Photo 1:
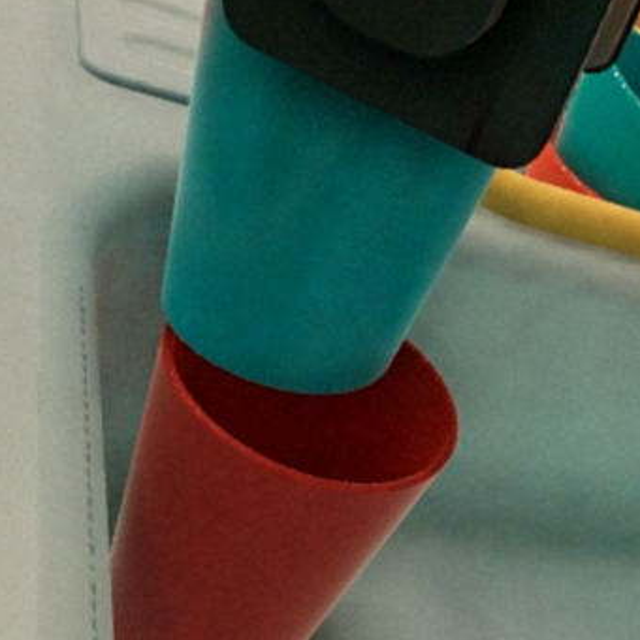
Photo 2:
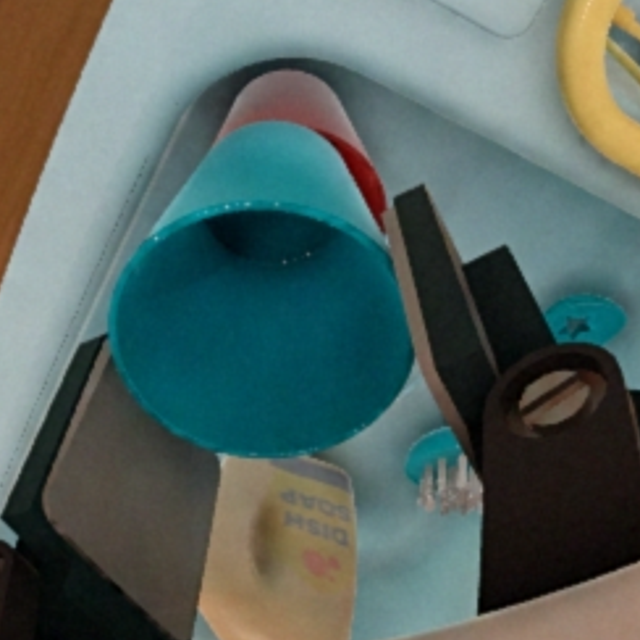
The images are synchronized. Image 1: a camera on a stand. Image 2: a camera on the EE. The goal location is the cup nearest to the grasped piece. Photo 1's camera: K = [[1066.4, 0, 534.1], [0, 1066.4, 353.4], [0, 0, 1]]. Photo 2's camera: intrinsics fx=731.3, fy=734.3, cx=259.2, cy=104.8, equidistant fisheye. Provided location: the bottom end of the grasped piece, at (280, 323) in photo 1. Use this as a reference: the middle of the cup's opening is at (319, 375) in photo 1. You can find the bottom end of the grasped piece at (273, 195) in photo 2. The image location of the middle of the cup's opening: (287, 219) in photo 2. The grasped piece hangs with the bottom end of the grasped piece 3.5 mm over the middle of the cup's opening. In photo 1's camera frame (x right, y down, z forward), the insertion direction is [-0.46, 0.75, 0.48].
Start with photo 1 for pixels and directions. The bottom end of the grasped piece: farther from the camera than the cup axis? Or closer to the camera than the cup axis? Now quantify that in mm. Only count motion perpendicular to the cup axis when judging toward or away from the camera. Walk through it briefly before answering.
Photo 1: leading end at (280, 323), cup at (319, 375)
Photo 2: leading end at (273, 195), cup at (287, 219)
Let g be the gap along the axis, d the offset away from photo 1's camera, and s the offset to the right in photo 1
s ≈ -7.6 mm
In photo 1 it looks 4.1 mm out along the axis: 0.82 g + 0.58 d + 0.02 s = 4.1
In photo 2 it looks -4.8 mm out along the axis: 0.49 g - 0.54 d + 0.69 s = -4.8
Solving: g = 3.5 mm, d = 2.4 mm
=> Farther, 2.4 mm

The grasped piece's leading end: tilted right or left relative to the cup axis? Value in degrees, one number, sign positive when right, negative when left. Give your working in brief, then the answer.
Leading end at (280, 323)
30 mm back along its center line: (349, 121)
If it were straight, that would be at (366, 133)
The difference has a component of 20.8 px left
At about 8.52 px/mm, that's 20.8 / 8.52 = 2.4 mm
Its back end leans asin(2.4 / 30) = 5° that way, so its leading end points right
=> 5

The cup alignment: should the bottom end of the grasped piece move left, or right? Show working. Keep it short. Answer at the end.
Leading end at (280, 323), cup at (319, 375)
Gap along the axis ≈ 3.5 mm
Pushed straight in, it lands at (271, 343)
Its miss has a component of 57.5 px left
Scale that way ≈ 7.54 px/mm
Offset = 57.5 / 7.54 = 7.6 mm
=> Right

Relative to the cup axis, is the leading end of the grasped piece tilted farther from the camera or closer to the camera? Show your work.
If it were straight, the grasped piece would be seen about 56° from end-on
It's seen about 59° from end-on
Its back end leans 59 - 56 = 3° farther from the camera, so its leading end points closer to the camera
=> Closer
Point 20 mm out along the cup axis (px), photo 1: (377, 258)
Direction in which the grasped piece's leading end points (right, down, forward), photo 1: [-0.39, 0.80, 0.45]
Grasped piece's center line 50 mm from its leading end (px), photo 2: (263, 332)
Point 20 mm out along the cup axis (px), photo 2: (287, 272)
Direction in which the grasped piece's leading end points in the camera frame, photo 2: [0.05, -0.26, 0.96]
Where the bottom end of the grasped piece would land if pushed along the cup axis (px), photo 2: (273, 187)

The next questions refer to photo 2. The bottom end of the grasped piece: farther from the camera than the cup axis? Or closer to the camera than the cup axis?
Closer

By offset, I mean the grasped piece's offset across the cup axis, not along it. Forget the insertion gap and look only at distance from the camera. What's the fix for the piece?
Move it away from the camera.
